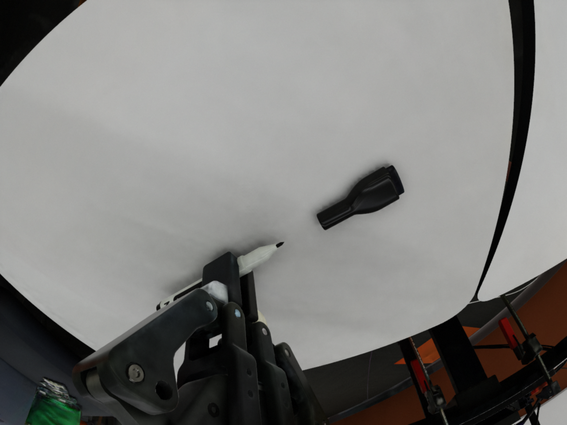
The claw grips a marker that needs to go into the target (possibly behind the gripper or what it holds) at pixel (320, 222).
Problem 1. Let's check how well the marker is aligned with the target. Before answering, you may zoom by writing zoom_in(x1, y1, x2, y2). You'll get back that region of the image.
zoom_in(230, 170, 350, 290)
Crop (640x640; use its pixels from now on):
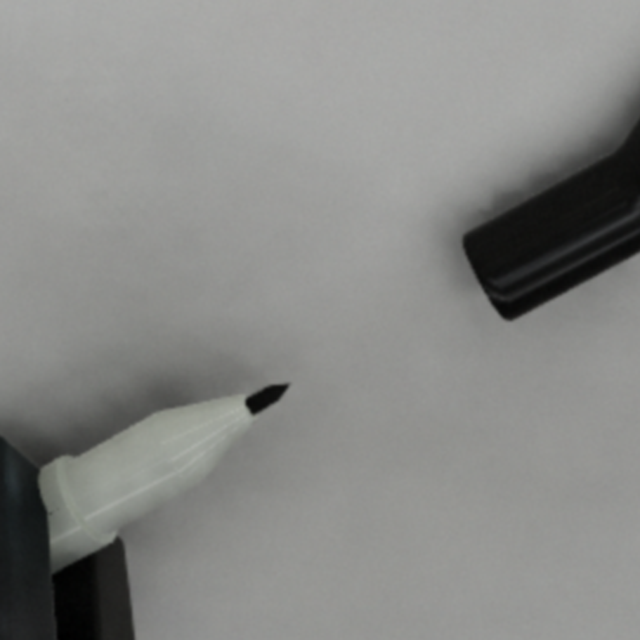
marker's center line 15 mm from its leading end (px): [170, 452]
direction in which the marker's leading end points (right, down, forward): [0.84, -0.51, -0.21]
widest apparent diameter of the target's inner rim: 85 px
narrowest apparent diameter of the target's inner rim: 13 px
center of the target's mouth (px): [485, 278]
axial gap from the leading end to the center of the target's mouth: 22 mm
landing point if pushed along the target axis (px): [480, 281]
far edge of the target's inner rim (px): [490, 275]
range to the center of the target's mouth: 15.1 cm
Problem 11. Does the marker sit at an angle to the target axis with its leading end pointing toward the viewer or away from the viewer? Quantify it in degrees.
2° away
